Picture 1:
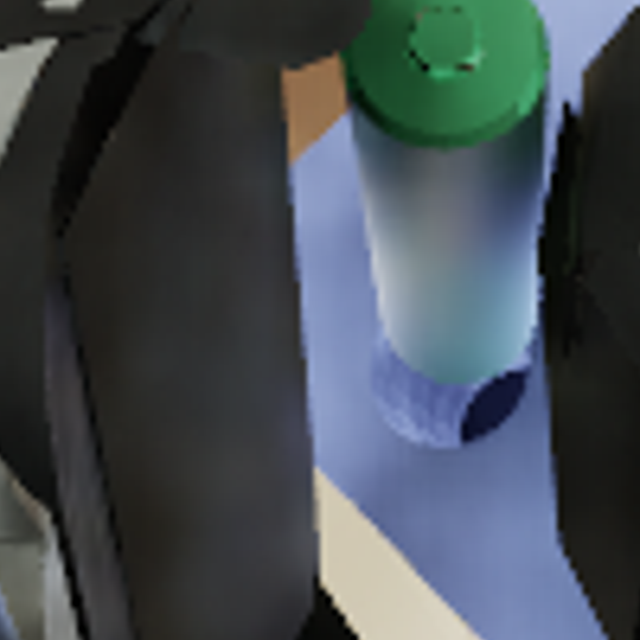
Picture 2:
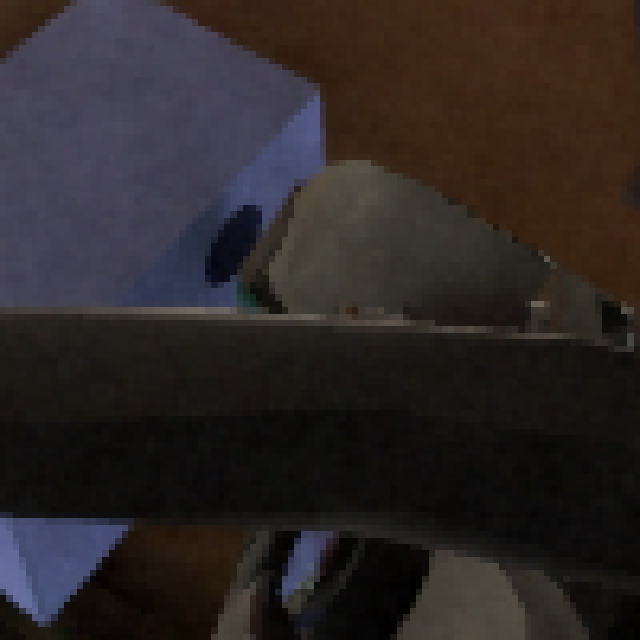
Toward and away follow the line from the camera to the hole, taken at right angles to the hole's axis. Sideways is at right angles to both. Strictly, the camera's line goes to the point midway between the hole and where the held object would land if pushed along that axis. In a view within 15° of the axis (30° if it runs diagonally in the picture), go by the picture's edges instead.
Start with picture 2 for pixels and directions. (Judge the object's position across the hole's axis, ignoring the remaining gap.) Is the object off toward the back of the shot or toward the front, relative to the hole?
Toward the back
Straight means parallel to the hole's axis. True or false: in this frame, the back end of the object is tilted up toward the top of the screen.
False
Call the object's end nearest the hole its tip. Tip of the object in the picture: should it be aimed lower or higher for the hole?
lower
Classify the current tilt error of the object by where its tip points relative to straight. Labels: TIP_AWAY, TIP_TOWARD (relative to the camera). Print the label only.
TIP_TOWARD
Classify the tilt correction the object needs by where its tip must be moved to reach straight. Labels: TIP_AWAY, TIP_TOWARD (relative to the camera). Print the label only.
TIP_AWAY
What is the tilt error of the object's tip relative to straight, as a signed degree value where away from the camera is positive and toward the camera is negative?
-7°
